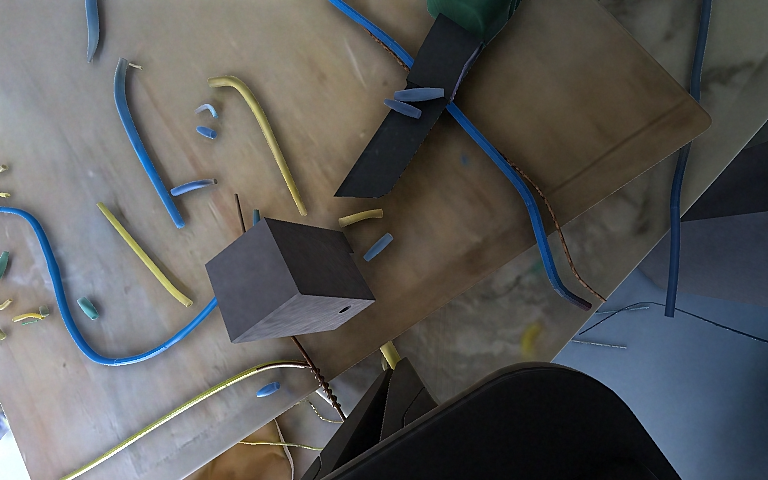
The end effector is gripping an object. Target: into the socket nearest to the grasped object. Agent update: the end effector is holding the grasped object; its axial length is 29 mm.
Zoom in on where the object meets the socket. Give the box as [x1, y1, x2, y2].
[320, 260, 440, 380]
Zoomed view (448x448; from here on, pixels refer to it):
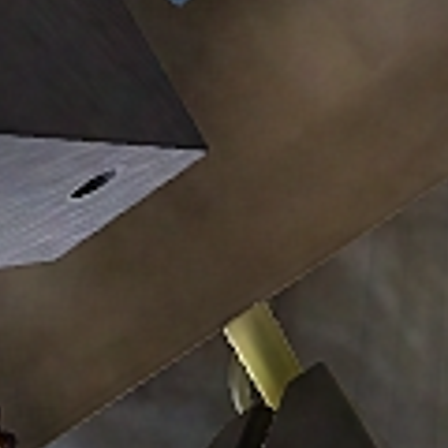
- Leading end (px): (243, 314)
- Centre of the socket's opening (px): (95, 183)
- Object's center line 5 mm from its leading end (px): (271, 364)
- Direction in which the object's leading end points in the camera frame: [-0.51, -0.77, 0.38]
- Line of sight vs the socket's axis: 76°
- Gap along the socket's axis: 17.0 mm
